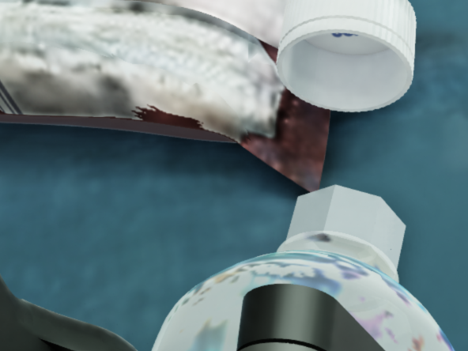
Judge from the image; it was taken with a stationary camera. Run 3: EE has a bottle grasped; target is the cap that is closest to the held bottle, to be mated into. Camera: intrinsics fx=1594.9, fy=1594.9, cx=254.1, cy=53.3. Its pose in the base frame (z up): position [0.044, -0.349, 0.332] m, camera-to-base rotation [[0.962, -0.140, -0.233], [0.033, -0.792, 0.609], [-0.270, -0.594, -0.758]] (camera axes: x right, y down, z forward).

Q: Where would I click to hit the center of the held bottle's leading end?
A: (347, 225)

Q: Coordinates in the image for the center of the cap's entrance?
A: (344, 72)

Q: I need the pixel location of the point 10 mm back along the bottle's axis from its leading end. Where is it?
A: (338, 261)

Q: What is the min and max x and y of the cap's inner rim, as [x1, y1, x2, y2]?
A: [282, 32, 406, 109]

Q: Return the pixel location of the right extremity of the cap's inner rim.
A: (406, 78)

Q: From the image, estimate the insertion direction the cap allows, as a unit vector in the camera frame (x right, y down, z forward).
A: [0.12, -0.78, 0.61]

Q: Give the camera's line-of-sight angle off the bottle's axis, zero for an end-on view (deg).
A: 51

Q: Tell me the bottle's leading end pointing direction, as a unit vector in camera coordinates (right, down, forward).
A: [0.22, -0.68, 0.70]

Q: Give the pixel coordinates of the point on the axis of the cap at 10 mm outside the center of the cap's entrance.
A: (340, 108)

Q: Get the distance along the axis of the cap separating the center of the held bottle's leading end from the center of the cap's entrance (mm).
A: 36

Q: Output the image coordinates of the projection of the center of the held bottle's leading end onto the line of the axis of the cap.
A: (329, 208)

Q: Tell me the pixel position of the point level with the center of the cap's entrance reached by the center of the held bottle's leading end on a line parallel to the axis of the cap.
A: (361, 89)

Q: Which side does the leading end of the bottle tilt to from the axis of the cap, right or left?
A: Right

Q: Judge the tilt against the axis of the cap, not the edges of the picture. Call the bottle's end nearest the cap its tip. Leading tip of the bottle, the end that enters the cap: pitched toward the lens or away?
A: Away

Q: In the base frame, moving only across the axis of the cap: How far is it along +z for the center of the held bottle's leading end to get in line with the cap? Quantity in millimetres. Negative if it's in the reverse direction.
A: 7

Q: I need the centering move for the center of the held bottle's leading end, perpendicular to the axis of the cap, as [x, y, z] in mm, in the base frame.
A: [-2.4, 0.4, 6.7]

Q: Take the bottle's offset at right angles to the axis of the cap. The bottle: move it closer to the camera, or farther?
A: Closer

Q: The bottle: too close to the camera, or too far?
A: Too far

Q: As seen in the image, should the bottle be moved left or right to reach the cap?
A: Left

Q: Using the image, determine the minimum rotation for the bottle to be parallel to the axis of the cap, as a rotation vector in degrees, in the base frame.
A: [9, -1, 4]
